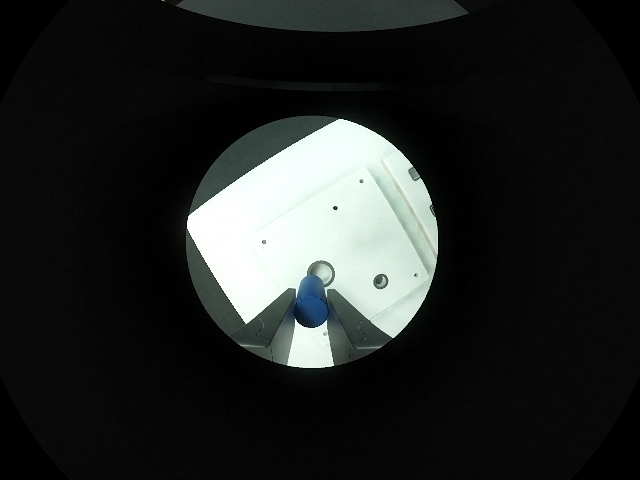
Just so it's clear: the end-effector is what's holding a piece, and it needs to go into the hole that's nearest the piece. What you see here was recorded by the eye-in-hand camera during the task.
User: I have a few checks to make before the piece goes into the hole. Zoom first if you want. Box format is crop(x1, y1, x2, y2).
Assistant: crop(250, 240, 350, 340)
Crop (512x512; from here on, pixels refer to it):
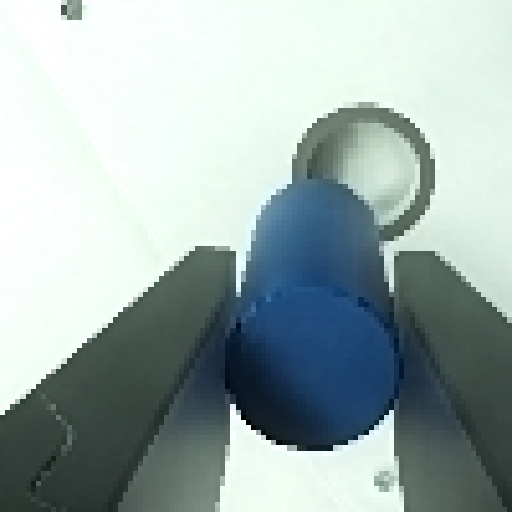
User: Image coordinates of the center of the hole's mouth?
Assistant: (363, 176)
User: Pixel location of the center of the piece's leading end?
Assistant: (316, 239)
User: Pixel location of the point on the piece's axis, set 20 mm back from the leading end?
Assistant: (315, 282)
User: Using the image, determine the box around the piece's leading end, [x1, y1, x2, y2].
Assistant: [253, 178, 379, 299]
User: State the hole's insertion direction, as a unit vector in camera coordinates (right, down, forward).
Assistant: [-0.02, -0.04, 1.00]
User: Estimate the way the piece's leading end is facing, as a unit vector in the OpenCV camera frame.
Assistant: [-0.03, -0.05, 1.00]
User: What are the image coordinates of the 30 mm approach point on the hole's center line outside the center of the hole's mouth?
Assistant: (370, 218)
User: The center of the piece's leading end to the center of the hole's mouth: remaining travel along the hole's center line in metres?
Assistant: Can't tell exactly when looking along the axis: probably 0.0240 to 0.0440 m. A side view would help.
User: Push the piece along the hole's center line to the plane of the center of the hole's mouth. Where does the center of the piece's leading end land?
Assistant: (318, 191)
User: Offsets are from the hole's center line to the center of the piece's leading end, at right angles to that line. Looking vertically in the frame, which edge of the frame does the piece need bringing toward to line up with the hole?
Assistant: The top edge
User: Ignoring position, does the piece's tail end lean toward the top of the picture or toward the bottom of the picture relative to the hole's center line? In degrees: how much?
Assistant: 1 deg down
